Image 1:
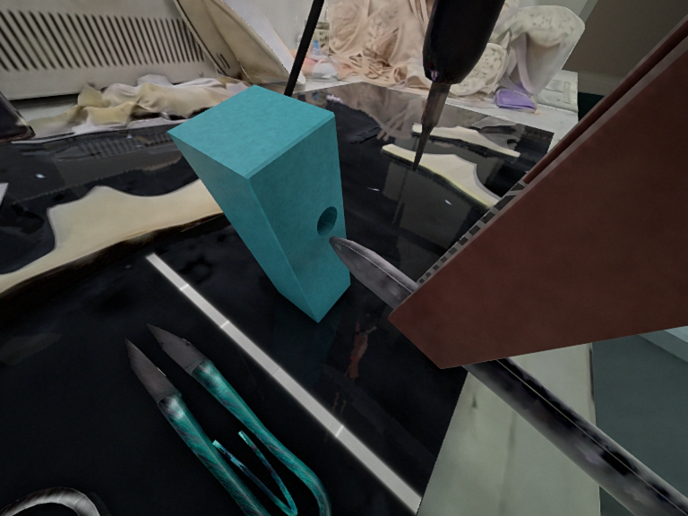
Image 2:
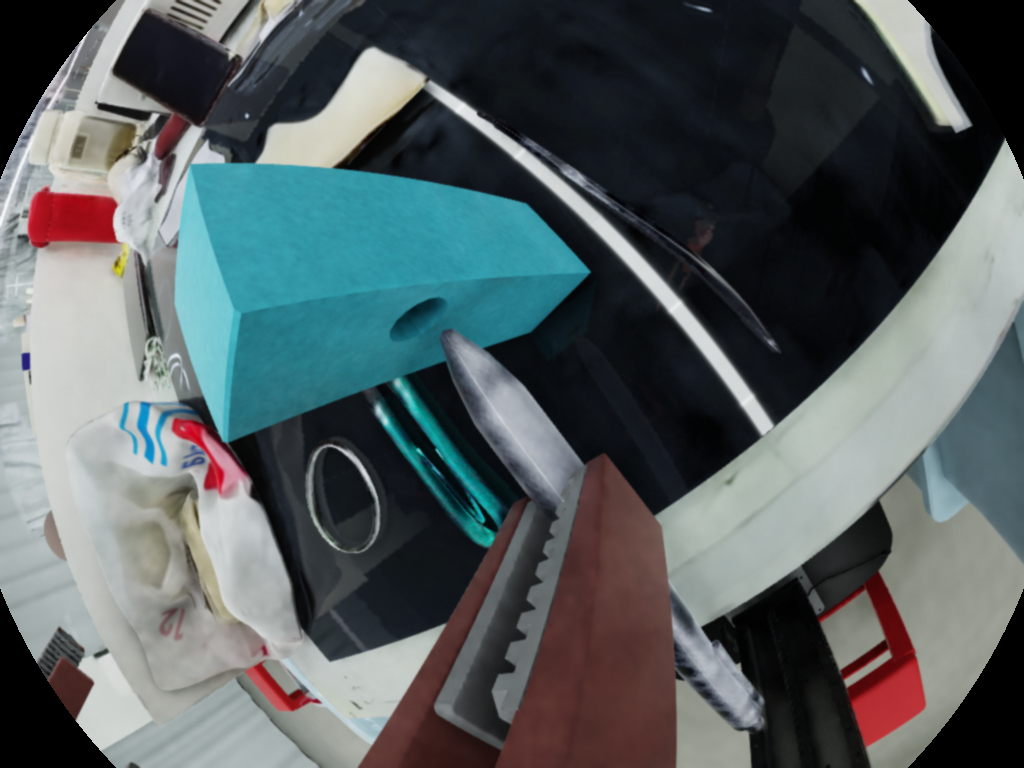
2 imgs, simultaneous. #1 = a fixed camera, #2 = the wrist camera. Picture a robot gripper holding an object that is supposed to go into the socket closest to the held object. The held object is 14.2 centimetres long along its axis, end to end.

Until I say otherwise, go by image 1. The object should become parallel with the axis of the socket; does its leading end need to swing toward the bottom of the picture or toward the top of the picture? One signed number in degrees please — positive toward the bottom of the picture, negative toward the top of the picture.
7
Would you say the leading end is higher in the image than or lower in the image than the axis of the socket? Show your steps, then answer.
Leading end at [329, 237], socket at [327, 221]
Gap along the axis ≈ 1.7 mm
Pushed straight in, it lands at [326, 235]
Its miss has a component of 12.7 px toward the bottom of the picture
Scale that way ≈ 2.91 px/mm
Offset = 12.7 / 2.91 = 4.4 mm
Final answer: lower
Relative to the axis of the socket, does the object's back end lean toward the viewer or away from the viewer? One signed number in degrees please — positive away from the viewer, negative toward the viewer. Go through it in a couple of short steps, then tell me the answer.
Leading end at [329, 237]
50 mm back along its center line: [455, 338]
If it were straight, that would be at [469, 322]
The difference has a component of 1.4 px away from the viewer
At about 0.62 px/mm, that's 1.4 / 0.62 = 2.3 mm
Its back end leans asin(2.3 / 50) = 3° that way, so its leading end points toward the viewer
Final answer: 3
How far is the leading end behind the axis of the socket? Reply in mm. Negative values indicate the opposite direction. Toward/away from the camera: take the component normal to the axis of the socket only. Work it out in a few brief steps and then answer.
Image 1: leading end at [329, 237], socket at [327, 221]
Image 2: leading end at [442, 329], socket at [419, 320]
Let g be the gap along the axis, d the offset away from image 1's camera, and s the offset downward in image 1
s ≈ 4.4 mm
In image 1 it looks 3.4 mm out along the axis: 0.87 g + 0.49 d - 0.02 s = 3.4
In image 2 it looks 2.3 mm across the axis (right is positive): 0.94 d - 0.35 s = 2.3
Solving: g = 1.7 mm, d = 4.1 mm
Final answer: 4.1
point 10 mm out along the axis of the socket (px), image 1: [351, 235]
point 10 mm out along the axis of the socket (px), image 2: [455, 368]
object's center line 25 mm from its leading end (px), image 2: [530, 445]
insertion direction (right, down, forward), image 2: [-0.61, -0.78, 0.13]
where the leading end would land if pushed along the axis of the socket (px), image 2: [437, 322]
